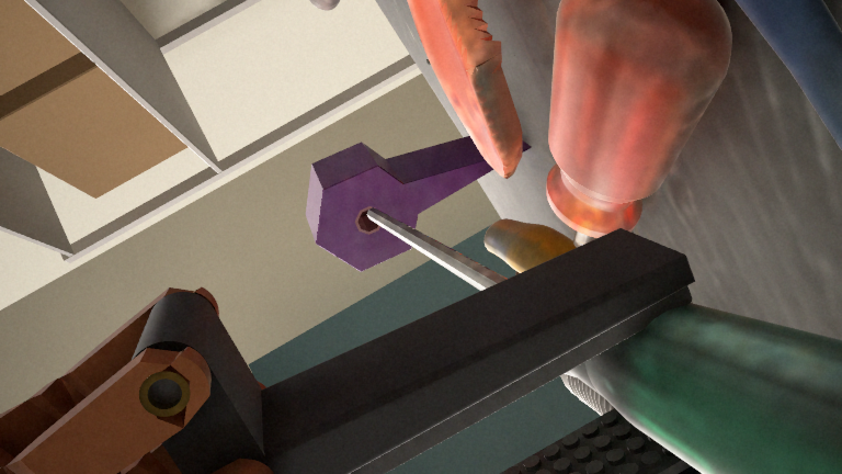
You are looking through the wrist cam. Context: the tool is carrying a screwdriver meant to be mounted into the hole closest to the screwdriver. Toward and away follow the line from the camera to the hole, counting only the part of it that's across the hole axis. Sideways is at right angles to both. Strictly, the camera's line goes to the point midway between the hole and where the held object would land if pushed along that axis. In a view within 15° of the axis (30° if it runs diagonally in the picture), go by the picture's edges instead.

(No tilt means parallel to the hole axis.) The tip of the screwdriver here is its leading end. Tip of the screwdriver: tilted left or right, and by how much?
Left by 10.0°

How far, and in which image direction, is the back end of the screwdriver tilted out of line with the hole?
10.0° to the right

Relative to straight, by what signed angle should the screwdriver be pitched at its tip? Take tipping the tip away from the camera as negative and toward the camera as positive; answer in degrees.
+10.6°

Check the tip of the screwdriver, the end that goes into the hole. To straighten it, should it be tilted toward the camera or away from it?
Toward the camera

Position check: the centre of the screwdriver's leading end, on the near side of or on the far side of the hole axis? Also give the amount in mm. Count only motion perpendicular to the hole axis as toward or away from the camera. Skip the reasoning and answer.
near side, 7.5 mm

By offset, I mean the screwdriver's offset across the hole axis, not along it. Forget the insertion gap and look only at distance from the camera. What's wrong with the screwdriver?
Too close to the camera.
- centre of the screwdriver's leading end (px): (372, 213)
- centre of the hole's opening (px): (369, 220)
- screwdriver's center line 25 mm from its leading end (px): (392, 223)
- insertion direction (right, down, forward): [-0.27, -0.40, 0.88]
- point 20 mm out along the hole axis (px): (380, 240)
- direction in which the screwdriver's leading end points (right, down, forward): [-0.34, -0.16, 0.93]
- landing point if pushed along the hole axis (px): (366, 202)
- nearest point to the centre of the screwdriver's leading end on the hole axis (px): (375, 232)
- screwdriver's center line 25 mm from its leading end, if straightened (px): (387, 240)
